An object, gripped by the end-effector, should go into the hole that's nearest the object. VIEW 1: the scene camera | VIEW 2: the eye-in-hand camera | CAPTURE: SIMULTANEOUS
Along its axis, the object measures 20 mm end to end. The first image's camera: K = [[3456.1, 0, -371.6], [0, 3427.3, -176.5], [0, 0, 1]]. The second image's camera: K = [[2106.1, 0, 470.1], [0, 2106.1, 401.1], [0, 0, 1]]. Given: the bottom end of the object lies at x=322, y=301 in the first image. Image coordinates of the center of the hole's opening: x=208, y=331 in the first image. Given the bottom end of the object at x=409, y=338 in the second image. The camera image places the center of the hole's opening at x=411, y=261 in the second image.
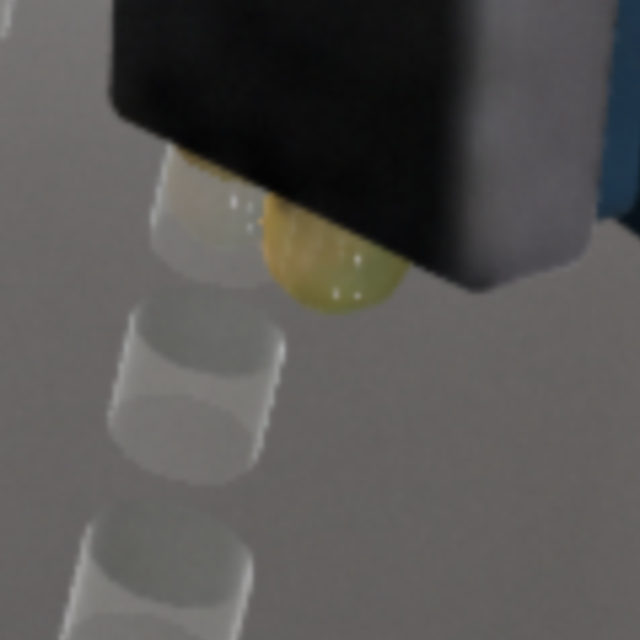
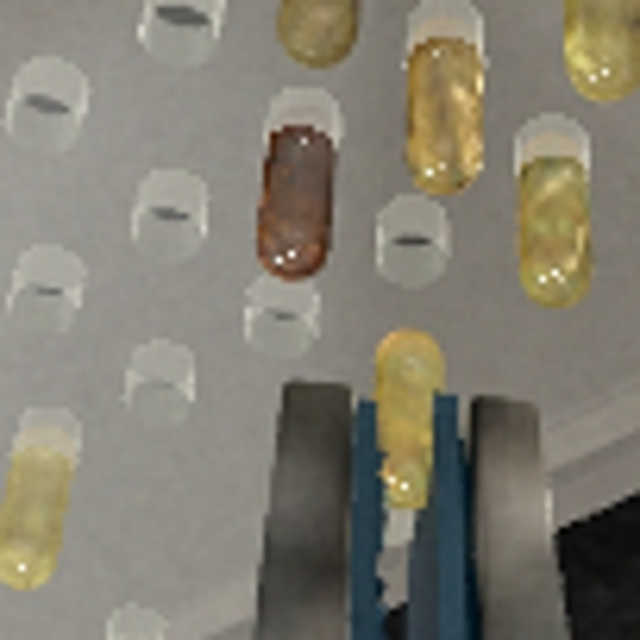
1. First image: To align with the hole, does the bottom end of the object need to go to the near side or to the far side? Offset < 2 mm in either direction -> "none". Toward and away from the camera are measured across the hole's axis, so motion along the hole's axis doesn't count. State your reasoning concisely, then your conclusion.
The first image: leading end at x=322, y=301, hole at x=208, y=331
The second image: leading end at x=409, y=338, hole at x=411, y=261
Let g be the gap along the axis, d the offset away from the first image's camera, and s the offset to the right in the first image
s ≈ 4.1 mm
In the first image it looks 2.3 mm out along the axis: 0.84 g + 0.55 d - 0.01 s = 2.3
In the second image it looks 6.9 mm out along the axis: 0.68 g - 0.44 d + 0.6 s = 6.9
Solving: g = 4.7 mm, d = -2.9 mm
So: far side

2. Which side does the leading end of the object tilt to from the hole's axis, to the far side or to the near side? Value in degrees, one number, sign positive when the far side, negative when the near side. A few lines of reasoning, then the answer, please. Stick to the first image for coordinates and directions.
Leading end at x=322, y=301
10 mm back along its center line: x=376, y=89
If it were straight, that would be at x=377, y=90
The difference has a component of 0.4 px to the far side
At about 12.36 px/mm, that's 0.4 / 12.36 = 0.0 mm
Its tail end leans asin(0.0 / 10) = 0° that way
So: 0

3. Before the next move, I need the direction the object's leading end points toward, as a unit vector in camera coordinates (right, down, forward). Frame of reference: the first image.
[-0.12, 0.89, 0.45]

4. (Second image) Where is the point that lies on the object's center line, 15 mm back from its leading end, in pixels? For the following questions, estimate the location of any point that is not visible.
x=406, y=462

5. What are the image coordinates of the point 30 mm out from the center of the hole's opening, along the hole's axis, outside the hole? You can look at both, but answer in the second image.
x=404, y=516

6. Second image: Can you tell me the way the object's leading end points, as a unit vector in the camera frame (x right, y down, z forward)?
[0.00, -0.72, 0.70]

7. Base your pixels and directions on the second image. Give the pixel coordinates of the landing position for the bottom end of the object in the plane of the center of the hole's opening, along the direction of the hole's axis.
x=410, y=302

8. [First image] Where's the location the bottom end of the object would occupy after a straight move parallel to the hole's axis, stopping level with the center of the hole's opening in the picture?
x=298, y=396

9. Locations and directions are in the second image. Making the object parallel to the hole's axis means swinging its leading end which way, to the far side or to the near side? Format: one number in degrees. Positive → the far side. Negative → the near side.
0
